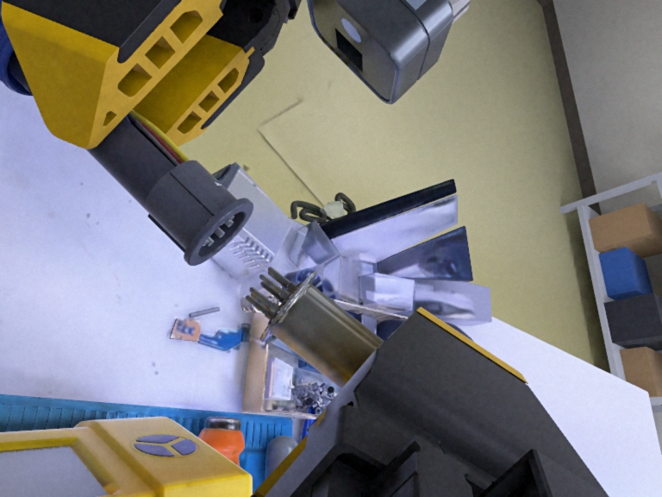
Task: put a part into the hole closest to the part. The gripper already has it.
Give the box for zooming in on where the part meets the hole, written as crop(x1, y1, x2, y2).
crop(130, 160, 360, 390)
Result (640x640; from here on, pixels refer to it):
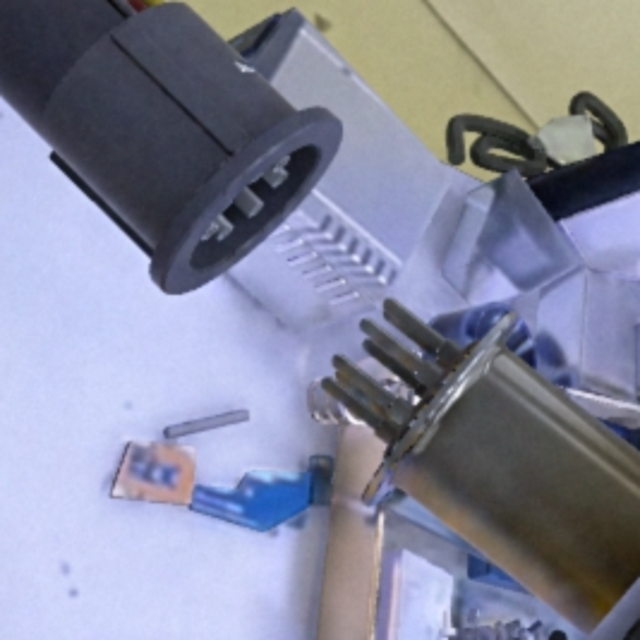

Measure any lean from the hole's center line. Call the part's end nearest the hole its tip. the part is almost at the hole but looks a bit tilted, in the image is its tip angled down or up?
its tip is angled down.

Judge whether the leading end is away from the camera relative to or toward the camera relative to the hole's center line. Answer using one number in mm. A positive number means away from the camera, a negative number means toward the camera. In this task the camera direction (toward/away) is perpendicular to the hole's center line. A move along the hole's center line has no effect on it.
-1.7

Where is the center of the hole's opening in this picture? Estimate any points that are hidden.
(256, 209)

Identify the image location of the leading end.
(355, 340)

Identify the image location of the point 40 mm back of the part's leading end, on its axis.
(619, 547)

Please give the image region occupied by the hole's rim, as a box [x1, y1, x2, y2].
[191, 146, 319, 271]

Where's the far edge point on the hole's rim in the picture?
(270, 223)

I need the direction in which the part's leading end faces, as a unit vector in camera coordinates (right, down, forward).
[-0.79, -0.61, 0.07]

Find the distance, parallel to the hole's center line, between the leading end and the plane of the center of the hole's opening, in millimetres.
20.4 mm

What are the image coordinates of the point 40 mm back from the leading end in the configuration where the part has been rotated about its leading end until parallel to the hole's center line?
(594, 576)

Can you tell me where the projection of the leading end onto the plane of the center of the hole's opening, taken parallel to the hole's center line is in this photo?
(237, 222)
